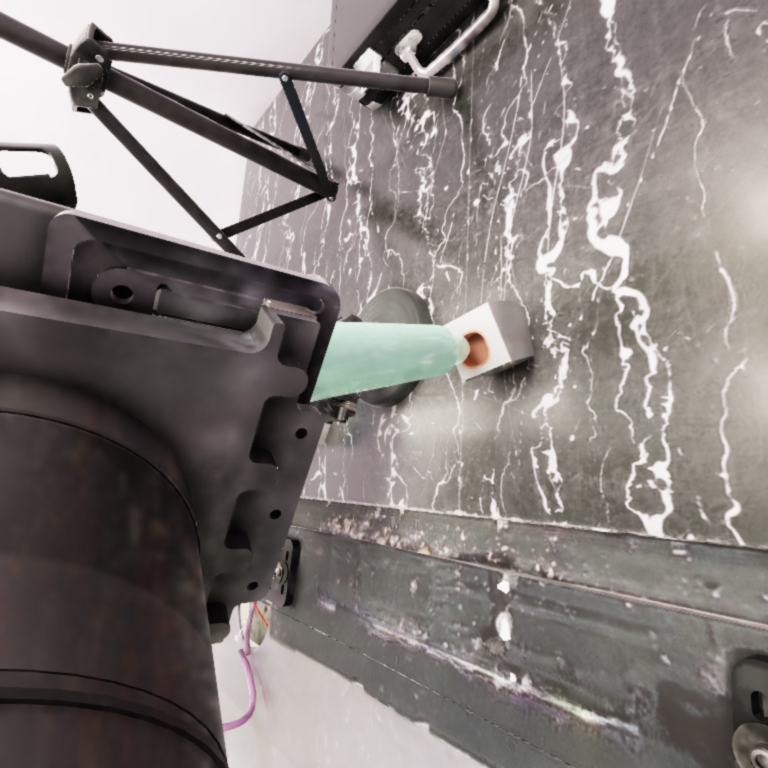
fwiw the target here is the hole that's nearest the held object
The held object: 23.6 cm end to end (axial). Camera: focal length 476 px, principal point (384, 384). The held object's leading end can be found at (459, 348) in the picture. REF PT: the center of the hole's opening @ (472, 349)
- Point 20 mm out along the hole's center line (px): (457, 352)
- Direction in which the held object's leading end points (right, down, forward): [0.55, -0.10, 0.83]
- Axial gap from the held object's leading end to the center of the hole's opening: 2.8 mm
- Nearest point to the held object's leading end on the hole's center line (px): (470, 350)
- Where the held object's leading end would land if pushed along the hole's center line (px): (461, 348)
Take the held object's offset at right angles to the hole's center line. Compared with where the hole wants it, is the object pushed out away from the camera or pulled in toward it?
Pushed out
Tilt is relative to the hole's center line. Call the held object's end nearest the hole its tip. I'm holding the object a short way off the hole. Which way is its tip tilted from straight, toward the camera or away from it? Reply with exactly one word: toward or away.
away
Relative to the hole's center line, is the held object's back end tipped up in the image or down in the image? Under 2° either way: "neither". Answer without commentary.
Up
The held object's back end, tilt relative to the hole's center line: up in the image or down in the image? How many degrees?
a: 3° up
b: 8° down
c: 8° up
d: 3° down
a
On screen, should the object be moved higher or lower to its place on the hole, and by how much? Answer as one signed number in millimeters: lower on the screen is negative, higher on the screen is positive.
-2.4 mm
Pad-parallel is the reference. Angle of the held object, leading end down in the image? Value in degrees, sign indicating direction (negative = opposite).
-1
